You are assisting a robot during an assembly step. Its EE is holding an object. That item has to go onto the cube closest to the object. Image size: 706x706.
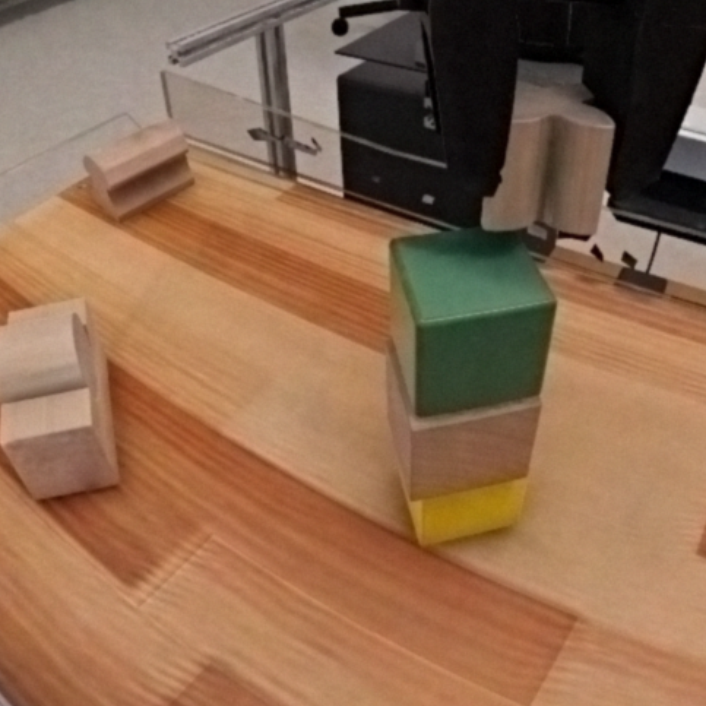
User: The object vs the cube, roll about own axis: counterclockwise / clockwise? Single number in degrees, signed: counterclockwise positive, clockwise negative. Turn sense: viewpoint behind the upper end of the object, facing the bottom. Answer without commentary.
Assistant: -16
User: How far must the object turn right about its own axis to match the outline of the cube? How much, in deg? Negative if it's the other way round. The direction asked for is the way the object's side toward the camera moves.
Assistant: 16
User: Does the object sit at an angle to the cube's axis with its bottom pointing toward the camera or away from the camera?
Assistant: Toward
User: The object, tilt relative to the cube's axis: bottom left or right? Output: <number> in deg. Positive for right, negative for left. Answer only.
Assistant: -1
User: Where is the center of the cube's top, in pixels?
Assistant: [469, 267]
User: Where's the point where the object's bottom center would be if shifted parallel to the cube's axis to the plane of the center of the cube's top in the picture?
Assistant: [533, 230]
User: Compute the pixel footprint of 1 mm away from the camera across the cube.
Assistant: 3.0
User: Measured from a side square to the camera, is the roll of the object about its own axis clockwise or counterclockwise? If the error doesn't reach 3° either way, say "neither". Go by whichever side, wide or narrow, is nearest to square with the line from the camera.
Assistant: Counterclockwise
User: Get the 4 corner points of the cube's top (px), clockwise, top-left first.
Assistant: [387, 236], [512, 219], [561, 300], [416, 324]
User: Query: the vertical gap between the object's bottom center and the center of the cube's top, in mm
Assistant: 6.6
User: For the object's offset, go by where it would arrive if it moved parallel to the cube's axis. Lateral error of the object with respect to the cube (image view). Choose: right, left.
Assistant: Right
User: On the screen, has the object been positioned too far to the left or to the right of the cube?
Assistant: It has been positioned too far to the right.
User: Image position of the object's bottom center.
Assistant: [536, 205]
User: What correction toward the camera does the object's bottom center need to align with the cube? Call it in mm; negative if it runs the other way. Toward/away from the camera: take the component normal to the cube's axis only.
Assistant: 15.3
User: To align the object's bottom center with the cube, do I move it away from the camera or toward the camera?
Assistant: Toward
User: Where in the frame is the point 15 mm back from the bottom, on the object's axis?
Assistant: [543, 142]
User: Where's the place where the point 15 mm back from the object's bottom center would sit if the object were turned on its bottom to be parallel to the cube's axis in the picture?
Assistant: [542, 143]
